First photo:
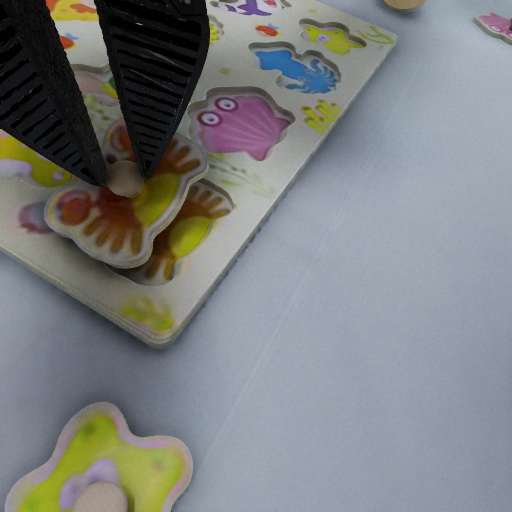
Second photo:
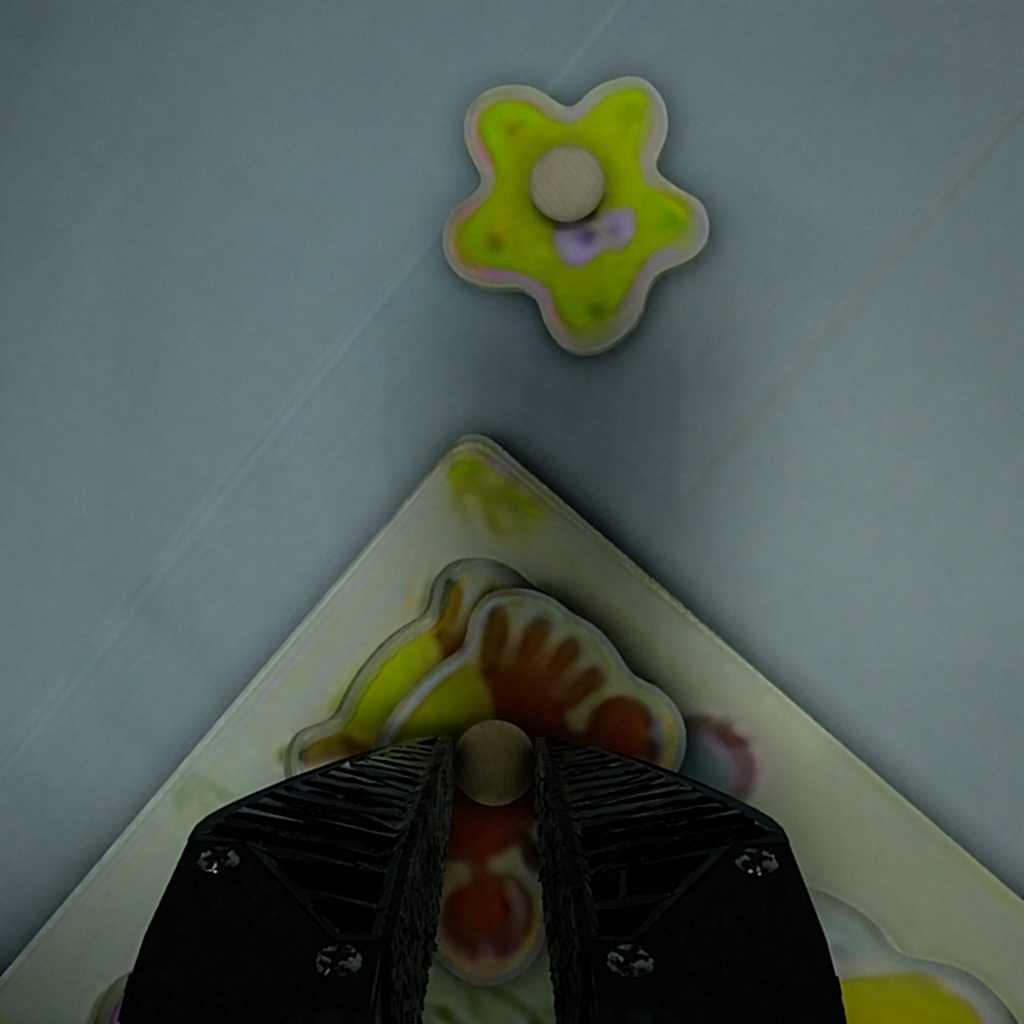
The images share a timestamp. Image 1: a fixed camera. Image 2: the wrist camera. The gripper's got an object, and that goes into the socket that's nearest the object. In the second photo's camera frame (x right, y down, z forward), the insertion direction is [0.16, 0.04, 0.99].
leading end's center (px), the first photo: (130, 189)
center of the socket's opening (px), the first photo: (159, 216)
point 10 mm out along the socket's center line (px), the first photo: (157, 200)
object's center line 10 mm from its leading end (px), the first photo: (122, 175)
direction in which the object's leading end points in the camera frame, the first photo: [-0.04, 0.33, 0.94]
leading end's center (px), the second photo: (501, 780)
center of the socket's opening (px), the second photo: (457, 740)
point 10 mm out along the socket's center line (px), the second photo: (445, 749)
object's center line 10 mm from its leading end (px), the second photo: (501, 777)
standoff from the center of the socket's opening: 11 mm
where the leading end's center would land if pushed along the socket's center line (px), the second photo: (512, 768)
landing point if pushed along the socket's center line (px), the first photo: (133, 209)
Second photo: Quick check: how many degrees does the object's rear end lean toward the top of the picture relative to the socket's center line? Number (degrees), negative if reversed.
13
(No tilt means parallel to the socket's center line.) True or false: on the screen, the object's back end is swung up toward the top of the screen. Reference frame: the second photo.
True
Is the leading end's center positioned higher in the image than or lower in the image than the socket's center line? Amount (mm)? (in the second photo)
lower, 5 mm
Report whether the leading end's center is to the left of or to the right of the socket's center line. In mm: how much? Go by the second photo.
right, 10 mm
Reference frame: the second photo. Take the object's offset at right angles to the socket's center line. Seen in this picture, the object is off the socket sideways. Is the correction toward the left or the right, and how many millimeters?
Toward the left, 10 mm
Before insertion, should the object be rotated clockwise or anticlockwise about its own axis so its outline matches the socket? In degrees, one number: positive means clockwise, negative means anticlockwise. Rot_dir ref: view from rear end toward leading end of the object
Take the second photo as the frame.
4
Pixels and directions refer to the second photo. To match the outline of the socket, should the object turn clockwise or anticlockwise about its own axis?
clockwise
